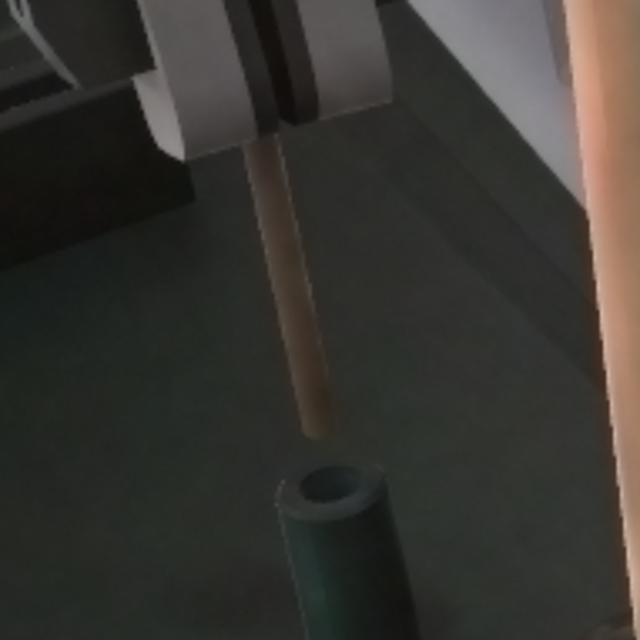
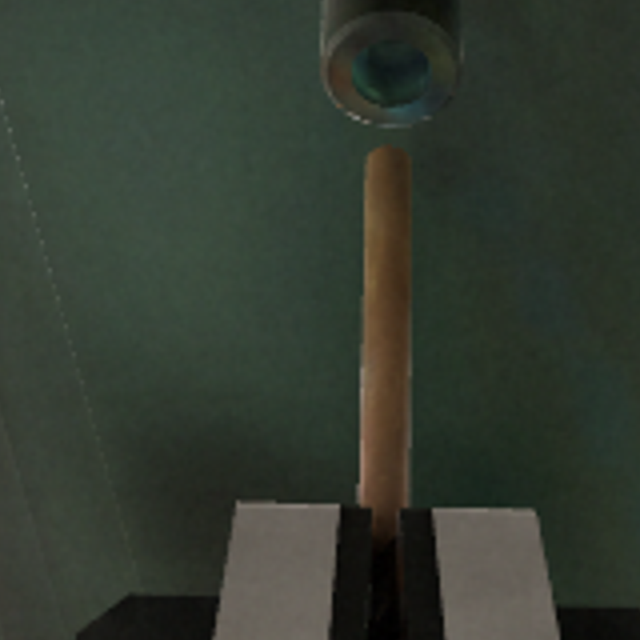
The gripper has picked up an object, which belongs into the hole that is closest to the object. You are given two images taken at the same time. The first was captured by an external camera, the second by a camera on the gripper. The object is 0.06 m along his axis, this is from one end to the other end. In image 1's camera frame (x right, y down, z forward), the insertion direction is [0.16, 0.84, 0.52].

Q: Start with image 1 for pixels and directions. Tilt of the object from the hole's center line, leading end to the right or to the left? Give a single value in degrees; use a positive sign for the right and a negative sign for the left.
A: 0

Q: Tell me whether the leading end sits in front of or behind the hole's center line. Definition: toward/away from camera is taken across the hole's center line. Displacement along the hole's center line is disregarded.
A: in front

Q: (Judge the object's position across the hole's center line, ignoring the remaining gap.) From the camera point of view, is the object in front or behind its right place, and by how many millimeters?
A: In front, 1.6 mm

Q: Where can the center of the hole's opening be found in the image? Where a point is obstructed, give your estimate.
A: [330, 484]

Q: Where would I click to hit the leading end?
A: [321, 431]

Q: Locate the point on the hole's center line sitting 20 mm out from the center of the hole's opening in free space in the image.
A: [277, 247]

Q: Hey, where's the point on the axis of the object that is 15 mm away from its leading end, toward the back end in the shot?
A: [284, 253]

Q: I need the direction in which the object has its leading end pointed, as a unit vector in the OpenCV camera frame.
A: [0.15, 0.84, 0.53]

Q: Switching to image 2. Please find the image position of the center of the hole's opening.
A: [391, 74]

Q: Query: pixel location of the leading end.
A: [388, 160]

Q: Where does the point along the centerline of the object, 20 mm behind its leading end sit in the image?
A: [385, 414]

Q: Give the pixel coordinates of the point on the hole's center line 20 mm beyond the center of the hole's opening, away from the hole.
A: [385, 313]

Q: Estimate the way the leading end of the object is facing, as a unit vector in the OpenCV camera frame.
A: [0.04, -0.77, 0.64]

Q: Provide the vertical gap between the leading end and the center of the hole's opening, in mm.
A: 5.5

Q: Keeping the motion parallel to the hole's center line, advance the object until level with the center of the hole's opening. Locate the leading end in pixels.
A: [390, 97]

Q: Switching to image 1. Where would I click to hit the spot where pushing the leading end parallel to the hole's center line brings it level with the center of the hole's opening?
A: [336, 495]
